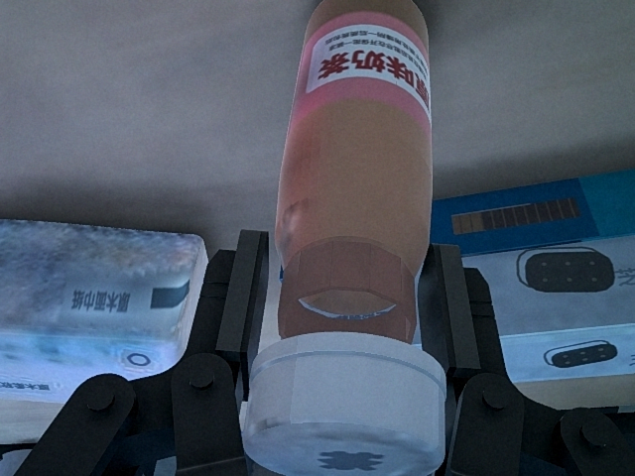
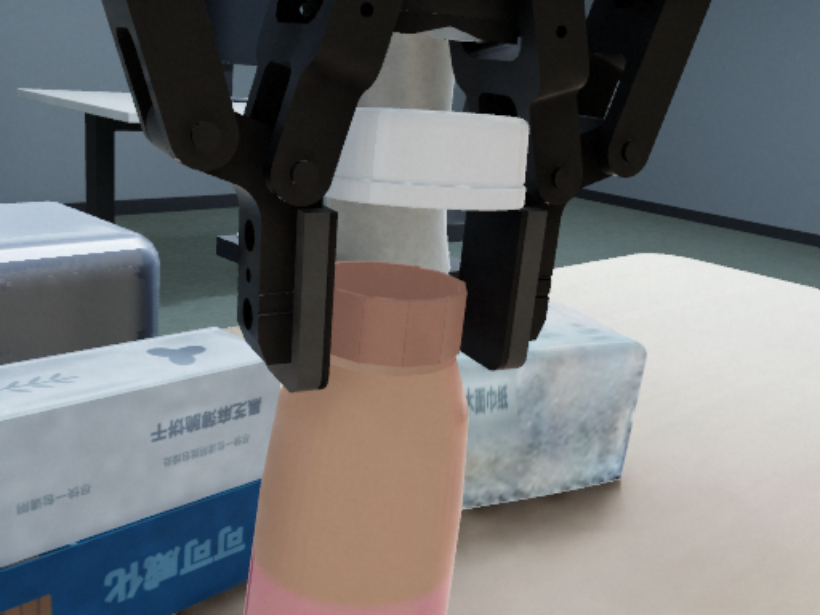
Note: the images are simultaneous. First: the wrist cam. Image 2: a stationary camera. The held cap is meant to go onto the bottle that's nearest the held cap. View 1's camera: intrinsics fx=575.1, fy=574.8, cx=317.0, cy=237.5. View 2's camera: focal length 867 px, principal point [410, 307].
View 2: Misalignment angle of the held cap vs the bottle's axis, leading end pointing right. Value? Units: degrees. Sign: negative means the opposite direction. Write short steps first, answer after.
Leading end at [423, 200]
10 mm back along its center line: [426, 150]
If it were straight, that would be at [427, 151]
The difference has a component of 1.7 px left
At about 4.98 px/mm, that's 1.7 / 4.98 = 0.3 mm
Its back end leans asin(0.3 / 10) = 2° that way, so its leading end points right
Final answer: +2

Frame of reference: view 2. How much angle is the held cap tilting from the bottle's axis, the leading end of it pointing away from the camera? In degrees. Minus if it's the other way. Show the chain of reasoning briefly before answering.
If it were straight, the held cap would be seen about 81° from end-on
It's seen about 86° from end-on
Its back end leans 86 - 81 = 5° farther from the camera, so its leading end points closer to the camera
Final answer: -5

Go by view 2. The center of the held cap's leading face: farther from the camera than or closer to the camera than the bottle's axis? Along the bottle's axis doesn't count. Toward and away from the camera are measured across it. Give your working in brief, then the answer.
View 2: leading end at [423, 200], bottle at [389, 278]
View 1: leading end at [347, 377], bottle at [345, 329]
Let g be the gap along the axis, d the offset away from view 2's camera, and s the offset to the right in view 2
s ≈ 5.6 mm
In view 2 it looks 16.4 mm out along the axis: 0.97 g + 0.25 d = 16.4
In view 1 it looks 0.7 mm across the axis (right is positive): -0.54 d - 0.84 s = 0.7
Solving: g = 19.5 mm, d = -10.0 mm
Final answer: closer
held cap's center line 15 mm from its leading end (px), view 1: [344, 448]
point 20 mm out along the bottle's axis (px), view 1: [343, 404]
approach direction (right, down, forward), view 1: [0.06, -0.73, 0.68]
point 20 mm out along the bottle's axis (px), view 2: [397, 188]
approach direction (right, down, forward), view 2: [-0.09, 0.96, 0.28]
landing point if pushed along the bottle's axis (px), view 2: [414, 292]
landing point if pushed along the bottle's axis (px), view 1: [349, 302]

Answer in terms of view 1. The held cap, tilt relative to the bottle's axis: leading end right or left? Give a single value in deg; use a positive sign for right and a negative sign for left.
+1
